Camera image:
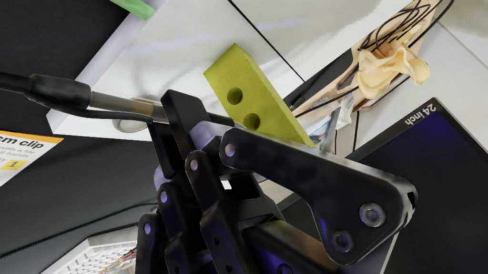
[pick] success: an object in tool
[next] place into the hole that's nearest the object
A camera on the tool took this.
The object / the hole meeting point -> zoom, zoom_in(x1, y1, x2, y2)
zoom_in(190, 80, 290, 180)
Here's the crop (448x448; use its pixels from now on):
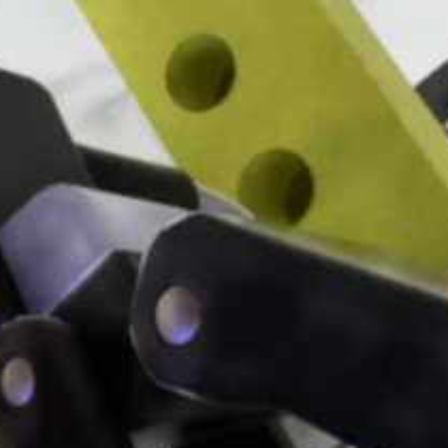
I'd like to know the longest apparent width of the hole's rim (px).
85
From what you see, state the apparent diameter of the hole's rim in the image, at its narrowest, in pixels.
75
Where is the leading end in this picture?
[246, 224]
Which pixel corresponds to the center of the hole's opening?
[274, 189]
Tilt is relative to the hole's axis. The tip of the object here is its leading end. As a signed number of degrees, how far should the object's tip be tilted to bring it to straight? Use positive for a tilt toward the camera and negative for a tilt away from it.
-12°
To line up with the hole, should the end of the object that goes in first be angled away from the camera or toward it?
away
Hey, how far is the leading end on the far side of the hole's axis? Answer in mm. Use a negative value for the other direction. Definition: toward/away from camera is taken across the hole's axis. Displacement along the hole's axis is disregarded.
2.3
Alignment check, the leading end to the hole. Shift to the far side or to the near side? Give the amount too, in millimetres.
2.3 mm to the near side
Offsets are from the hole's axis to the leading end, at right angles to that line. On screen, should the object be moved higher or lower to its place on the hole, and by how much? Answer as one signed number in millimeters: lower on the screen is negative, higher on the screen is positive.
+6.2 mm
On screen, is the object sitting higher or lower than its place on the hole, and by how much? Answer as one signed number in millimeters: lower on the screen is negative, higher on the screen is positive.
-6.2 mm
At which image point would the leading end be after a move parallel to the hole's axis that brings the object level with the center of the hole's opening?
[252, 225]
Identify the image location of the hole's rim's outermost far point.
[238, 181]
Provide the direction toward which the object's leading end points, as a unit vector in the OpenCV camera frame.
[0.62, 0.11, 0.77]
